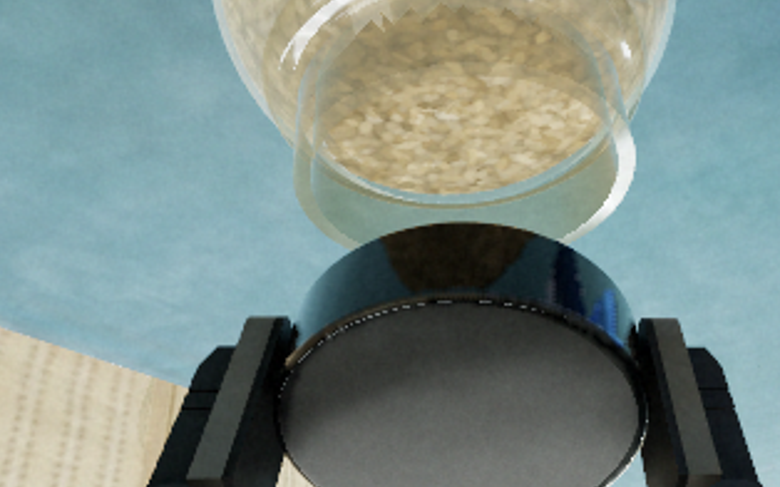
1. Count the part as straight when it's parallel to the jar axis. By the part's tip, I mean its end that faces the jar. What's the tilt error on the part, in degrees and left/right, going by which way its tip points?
4.7° right
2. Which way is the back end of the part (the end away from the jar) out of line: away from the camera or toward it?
Toward it
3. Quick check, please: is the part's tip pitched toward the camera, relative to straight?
No
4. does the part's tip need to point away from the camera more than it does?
no
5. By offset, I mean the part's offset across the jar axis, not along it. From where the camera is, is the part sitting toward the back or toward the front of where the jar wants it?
back
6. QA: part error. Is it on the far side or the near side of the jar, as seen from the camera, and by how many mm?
Far side, 28.1 mm
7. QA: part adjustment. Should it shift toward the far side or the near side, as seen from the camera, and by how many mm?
Near side, 28.1 mm
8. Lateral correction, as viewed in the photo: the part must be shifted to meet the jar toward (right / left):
Right
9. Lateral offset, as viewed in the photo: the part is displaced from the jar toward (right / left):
Left
